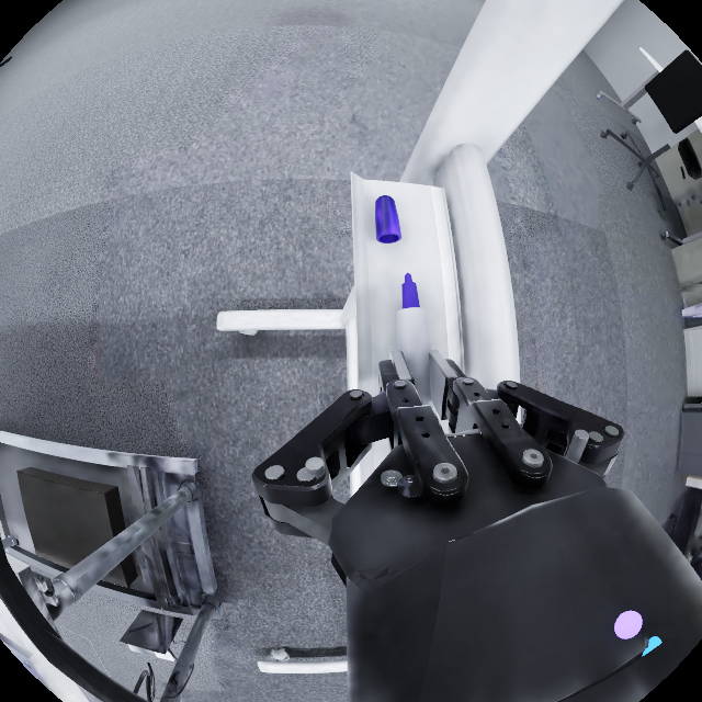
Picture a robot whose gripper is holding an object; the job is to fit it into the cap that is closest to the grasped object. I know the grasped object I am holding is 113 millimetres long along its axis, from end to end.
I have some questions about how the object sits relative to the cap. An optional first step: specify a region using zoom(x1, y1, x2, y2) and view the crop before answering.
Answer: zoom(320, 180, 470, 330)
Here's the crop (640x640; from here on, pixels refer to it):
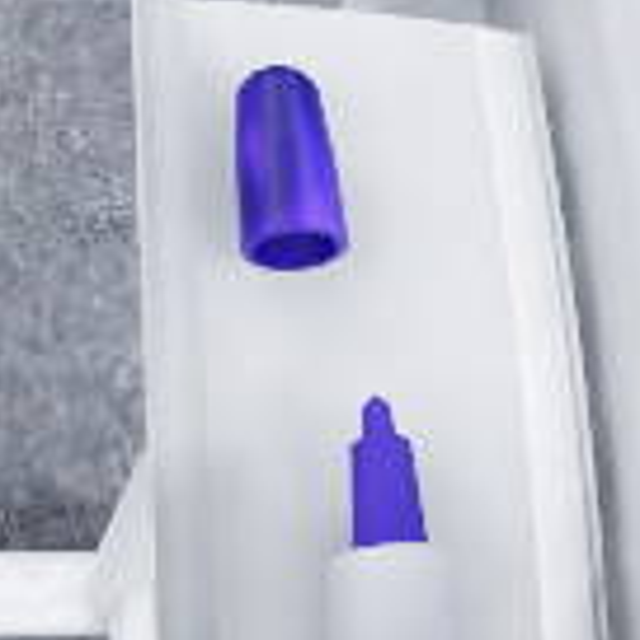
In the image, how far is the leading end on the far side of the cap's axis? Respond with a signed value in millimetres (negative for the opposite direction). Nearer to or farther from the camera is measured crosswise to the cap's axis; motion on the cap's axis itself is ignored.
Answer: -3.1
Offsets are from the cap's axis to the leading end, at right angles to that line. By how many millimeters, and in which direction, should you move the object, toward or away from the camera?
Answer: 3.1 mm away from the camera
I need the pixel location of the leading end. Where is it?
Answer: [374, 392]
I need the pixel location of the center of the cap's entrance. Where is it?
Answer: [295, 250]
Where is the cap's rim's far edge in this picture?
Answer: [298, 267]
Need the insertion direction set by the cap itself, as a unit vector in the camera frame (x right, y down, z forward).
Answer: [-0.06, -0.99, 0.09]
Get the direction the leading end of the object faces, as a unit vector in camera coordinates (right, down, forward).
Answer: [-0.06, -0.99, 0.08]
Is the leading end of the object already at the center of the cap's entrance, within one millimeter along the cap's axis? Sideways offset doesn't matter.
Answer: No
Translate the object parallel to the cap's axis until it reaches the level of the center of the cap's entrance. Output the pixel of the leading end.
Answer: [356, 234]
